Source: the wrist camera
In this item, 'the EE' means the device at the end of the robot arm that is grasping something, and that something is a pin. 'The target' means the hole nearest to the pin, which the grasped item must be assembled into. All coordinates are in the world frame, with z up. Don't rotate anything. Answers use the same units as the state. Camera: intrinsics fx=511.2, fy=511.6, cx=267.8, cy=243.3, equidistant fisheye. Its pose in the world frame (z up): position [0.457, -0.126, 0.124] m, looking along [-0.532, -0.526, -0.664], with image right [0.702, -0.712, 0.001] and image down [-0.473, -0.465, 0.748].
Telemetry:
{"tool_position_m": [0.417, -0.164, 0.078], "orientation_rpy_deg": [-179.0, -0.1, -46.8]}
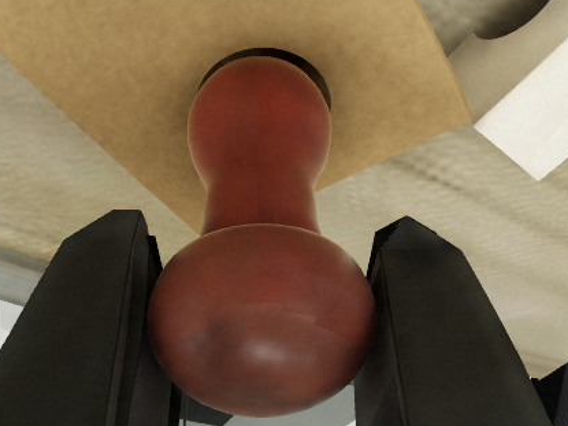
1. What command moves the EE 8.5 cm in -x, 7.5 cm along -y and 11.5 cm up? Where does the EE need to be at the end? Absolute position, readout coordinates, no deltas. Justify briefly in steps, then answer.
Now at [0.417, -0.164, 0.078]
Move by [-0.085, -0.075, 0.115]
x: 0.417 - 0.085 = 0.332
y: -0.164 - 0.075 = -0.239
z: 0.078 + 0.115 = 0.193
Final answer: [0.332, -0.239, 0.193]
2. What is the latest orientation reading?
[-179.0, -0.1, -46.8]
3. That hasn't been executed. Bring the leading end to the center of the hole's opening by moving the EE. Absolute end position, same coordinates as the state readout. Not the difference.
[0.416, -0.166, 0.075]
